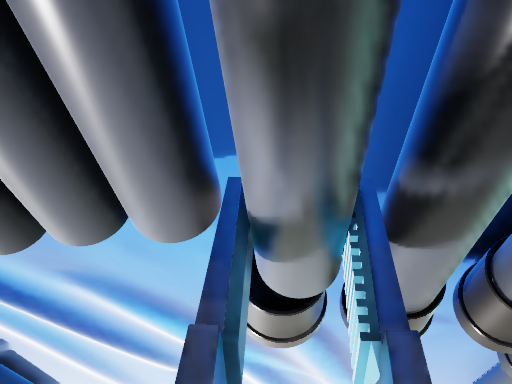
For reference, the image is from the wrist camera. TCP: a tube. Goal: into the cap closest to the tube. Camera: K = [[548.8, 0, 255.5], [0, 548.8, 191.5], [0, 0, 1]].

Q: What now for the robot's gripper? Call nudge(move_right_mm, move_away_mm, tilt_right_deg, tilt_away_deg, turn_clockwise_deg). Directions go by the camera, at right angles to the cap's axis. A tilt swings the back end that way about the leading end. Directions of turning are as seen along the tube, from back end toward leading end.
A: nudge(-4.7, 1.7, 1, 4, 0)
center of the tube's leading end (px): [298, 257]
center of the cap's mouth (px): [281, 271]
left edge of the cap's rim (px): [242, 269]
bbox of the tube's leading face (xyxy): [256, 218, 341, 299]
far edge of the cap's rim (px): [284, 236]
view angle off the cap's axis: 23°
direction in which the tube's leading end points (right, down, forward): [0.06, 0.45, 0.89]
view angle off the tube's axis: 20°
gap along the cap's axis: 15.9 mm
